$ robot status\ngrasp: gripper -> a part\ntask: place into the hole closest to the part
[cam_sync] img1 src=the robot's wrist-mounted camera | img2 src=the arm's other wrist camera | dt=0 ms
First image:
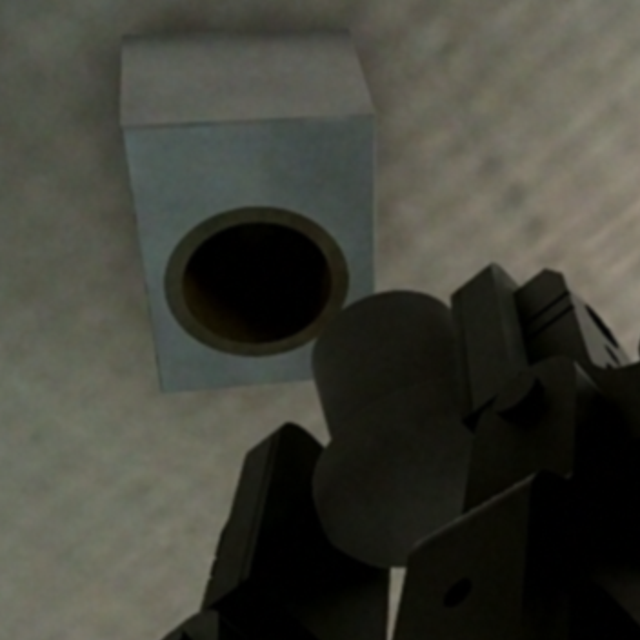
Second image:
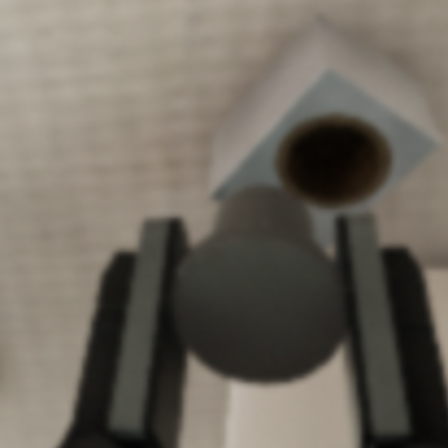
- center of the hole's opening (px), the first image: x=258, y=285
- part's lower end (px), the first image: x=384, y=344
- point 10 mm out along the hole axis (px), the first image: x=263, y=323
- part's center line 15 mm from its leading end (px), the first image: x=414, y=422
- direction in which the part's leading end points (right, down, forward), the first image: [-0.31, -0.71, 0.63]
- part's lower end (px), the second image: x=263, y=226
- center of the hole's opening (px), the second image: x=332, y=163
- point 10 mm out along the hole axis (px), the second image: x=336, y=188
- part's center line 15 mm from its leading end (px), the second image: x=261, y=271
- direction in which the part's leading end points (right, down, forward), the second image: [0.10, -0.32, 0.94]
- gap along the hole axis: 27.2 mm
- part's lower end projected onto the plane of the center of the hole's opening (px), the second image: x=264, y=151
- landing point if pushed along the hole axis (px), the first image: x=357, y=237

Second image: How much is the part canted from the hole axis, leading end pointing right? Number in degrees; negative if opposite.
1

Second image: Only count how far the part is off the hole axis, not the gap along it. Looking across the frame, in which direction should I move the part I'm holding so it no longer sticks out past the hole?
To the right.

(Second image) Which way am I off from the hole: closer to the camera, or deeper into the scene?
Closer to the camera.

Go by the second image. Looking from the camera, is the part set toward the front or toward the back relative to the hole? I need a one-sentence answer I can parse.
It is set toward the front.

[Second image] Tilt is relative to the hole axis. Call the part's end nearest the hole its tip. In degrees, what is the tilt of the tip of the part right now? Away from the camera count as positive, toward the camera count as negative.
+9°

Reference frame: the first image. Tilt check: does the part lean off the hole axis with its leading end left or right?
left

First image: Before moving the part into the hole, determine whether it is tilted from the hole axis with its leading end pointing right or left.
left
